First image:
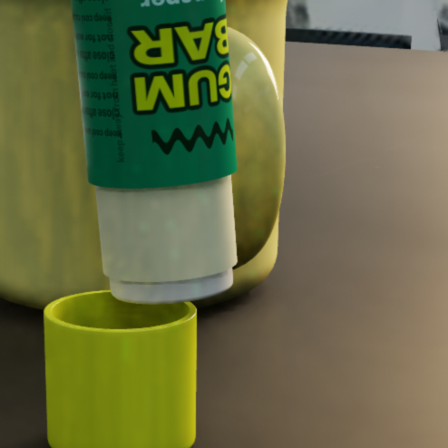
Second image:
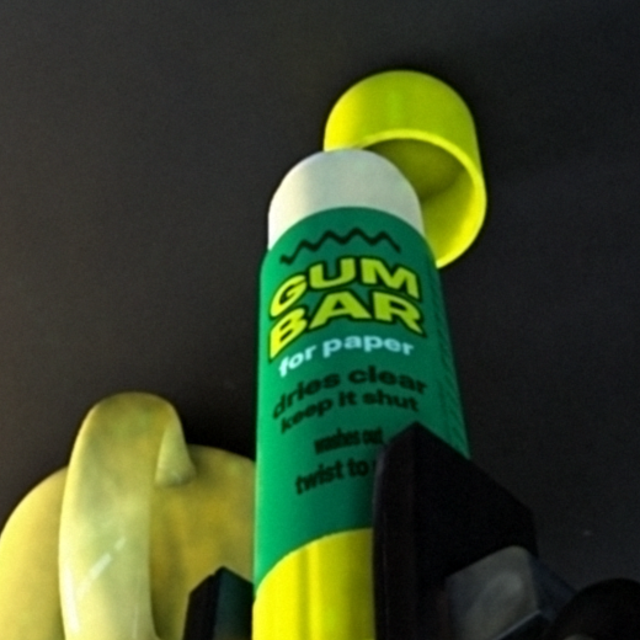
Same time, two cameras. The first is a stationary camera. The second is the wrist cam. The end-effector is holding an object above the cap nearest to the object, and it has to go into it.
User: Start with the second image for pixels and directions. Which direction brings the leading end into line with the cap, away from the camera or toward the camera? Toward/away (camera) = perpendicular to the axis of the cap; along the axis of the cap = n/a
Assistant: away

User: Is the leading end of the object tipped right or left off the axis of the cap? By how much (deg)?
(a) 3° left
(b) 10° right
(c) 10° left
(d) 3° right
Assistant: a

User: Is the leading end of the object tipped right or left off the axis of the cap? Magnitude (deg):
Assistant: 3° left

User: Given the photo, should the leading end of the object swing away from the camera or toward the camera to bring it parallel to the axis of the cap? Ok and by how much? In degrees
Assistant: 3° away

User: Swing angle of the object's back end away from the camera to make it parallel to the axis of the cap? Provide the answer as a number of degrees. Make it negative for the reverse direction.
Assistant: -3

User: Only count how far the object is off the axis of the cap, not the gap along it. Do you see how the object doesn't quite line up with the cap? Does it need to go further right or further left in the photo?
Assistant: It needs to go further right.

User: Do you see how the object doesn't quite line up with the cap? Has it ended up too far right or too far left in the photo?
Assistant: It's ended up too far left.
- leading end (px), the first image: (172, 289)
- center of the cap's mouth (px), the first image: (120, 309)
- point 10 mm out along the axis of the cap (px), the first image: (119, 261)
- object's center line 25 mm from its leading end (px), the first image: (162, 167)
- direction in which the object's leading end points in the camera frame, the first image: [0.07, 0.96, 0.27]
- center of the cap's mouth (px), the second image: (402, 205)
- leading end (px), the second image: (344, 205)
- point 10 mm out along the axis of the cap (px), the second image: (403, 232)
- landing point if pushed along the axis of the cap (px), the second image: (344, 196)
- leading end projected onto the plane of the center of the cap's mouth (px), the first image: (172, 305)
